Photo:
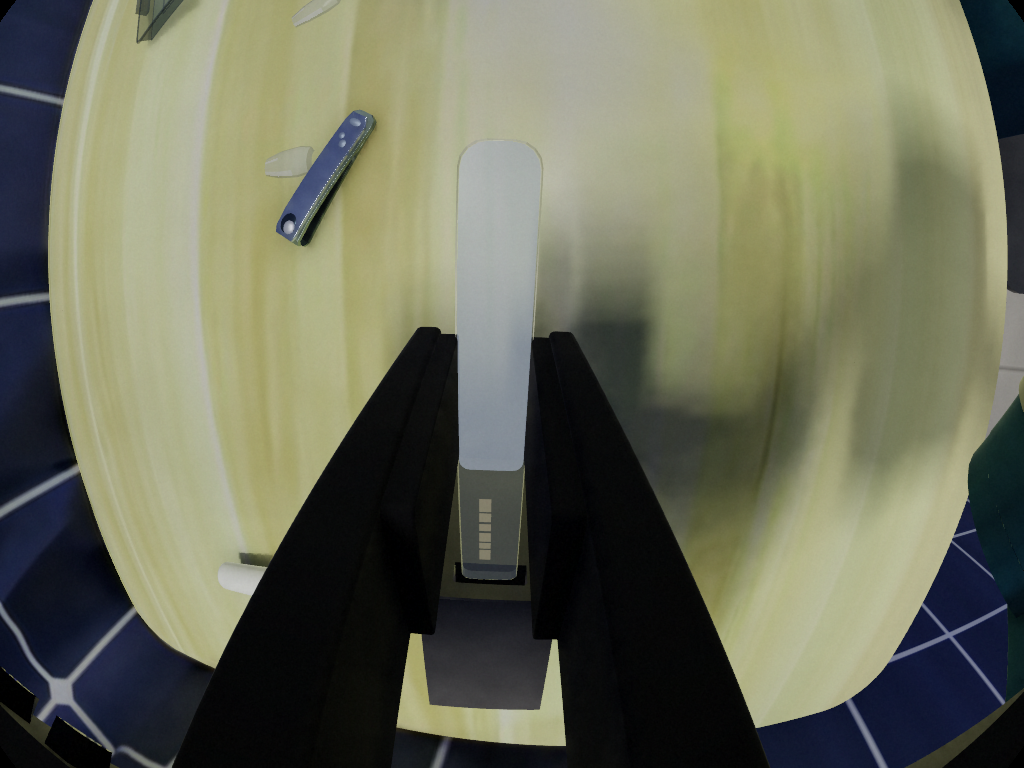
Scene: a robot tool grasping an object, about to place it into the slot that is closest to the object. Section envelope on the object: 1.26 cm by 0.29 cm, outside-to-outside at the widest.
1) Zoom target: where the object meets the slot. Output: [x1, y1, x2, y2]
[340, 390, 640, 690]
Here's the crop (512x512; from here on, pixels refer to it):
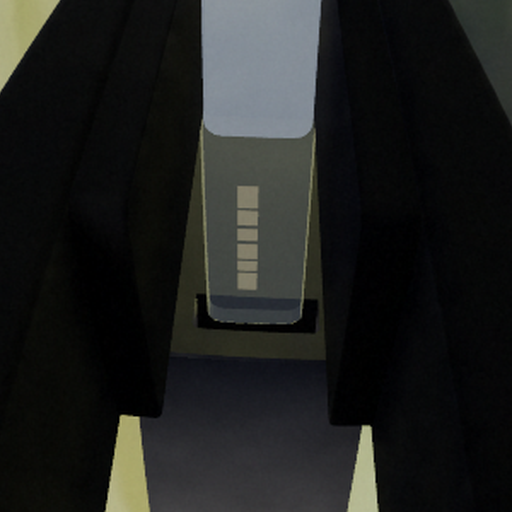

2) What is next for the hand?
Swing the object's rear end 10.9° away from the camera, pivoting on its leading end. Then push it straight in.

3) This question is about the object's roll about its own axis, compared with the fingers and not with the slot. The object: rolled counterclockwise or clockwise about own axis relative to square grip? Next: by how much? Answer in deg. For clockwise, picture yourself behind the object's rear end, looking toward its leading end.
0.0°
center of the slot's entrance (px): [256, 313]
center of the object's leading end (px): [254, 317]
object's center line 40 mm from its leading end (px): [259, 70]
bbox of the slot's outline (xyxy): [190, 293, 320, 333]
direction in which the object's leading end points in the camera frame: [-0.04, 0.91, 0.42]
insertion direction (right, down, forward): [-0.05, 0.97, 0.24]

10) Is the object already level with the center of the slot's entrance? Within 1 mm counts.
yes
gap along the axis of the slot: 0.7 mm
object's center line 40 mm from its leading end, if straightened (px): [266, 41]
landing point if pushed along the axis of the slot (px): [254, 320]
